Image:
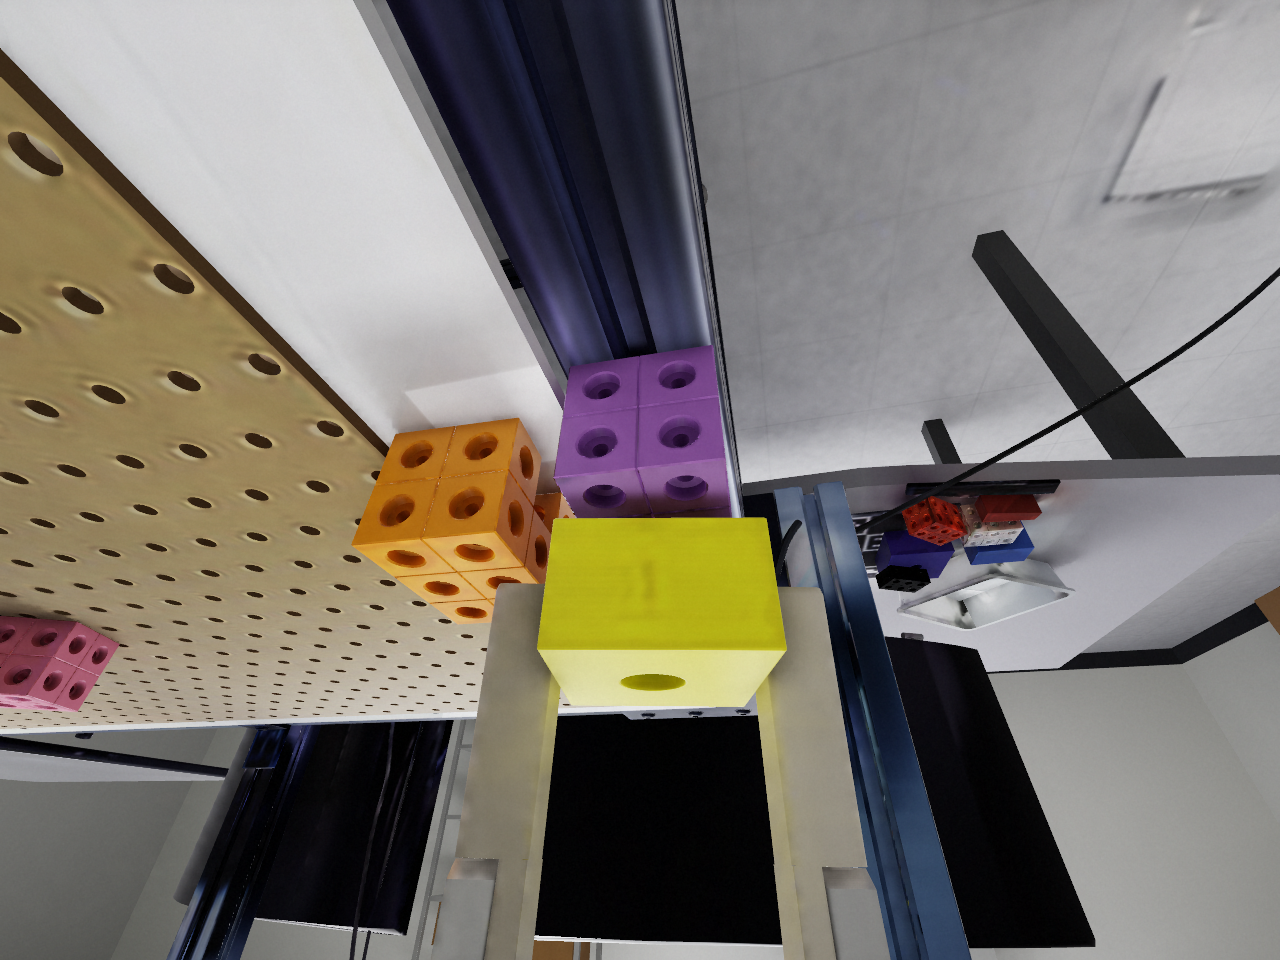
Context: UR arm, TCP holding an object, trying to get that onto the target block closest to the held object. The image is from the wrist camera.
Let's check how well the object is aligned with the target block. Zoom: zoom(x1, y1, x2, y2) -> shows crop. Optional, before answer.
zoom(440, 420, 860, 840)
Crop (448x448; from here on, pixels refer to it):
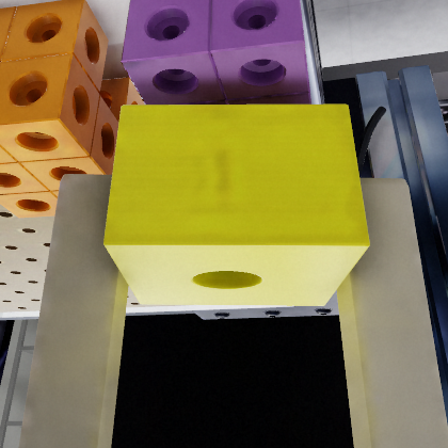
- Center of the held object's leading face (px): (232, 156)
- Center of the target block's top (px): (233, 120)
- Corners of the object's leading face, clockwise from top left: (120, 103), (349, 103), (315, 196), (148, 195)
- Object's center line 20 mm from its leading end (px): (233, 235)
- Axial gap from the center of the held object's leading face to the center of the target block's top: 9 mm
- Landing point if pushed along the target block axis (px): (232, 124)
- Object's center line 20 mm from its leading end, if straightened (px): (233, 235)
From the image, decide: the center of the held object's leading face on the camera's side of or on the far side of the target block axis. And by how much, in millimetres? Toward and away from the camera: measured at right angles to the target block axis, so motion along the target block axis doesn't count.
2 mm to the far side
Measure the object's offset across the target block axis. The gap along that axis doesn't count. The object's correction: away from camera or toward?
Toward the camera.
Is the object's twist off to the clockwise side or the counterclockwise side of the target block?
clockwise
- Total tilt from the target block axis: 1 degree
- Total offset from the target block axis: 2 mm
